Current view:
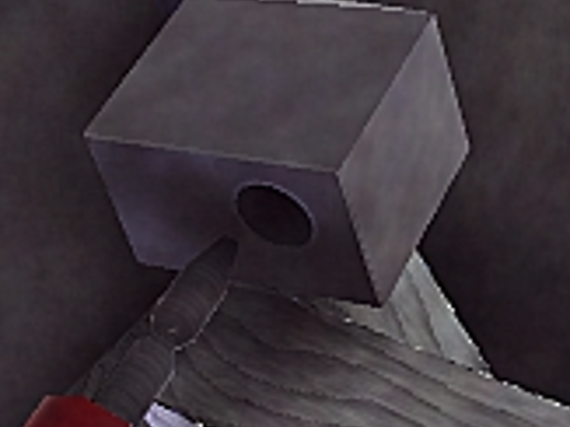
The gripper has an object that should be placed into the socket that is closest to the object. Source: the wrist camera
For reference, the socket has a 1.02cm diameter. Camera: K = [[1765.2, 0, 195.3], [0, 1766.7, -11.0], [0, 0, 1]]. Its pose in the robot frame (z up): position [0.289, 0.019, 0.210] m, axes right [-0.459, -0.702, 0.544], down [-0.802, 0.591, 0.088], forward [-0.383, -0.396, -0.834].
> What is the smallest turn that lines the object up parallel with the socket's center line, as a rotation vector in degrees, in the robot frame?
[-1, -1, 2]

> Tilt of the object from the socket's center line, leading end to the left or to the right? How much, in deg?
1° right

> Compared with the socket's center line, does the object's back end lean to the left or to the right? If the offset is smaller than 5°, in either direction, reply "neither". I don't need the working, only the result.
neither

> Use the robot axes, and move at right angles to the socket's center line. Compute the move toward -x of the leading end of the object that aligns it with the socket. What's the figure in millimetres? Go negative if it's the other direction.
-2.8

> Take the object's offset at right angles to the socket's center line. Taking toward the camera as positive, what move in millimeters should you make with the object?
7.8 mm

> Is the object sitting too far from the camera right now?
Yes

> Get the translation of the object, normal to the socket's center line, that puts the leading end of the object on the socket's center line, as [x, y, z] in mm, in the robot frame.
[2.8, -2.6, 7.3]

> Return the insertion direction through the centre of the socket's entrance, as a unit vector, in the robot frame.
[0.03, -0.94, -0.34]
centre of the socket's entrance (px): [273, 216]
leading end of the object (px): [230, 242]
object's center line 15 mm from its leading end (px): [171, 329]
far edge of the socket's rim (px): [260, 236]
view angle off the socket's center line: 55°
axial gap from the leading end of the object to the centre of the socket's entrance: 1.3 mm
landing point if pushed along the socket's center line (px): [234, 234]
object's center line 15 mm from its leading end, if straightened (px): [172, 332]
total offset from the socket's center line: 8.3 mm
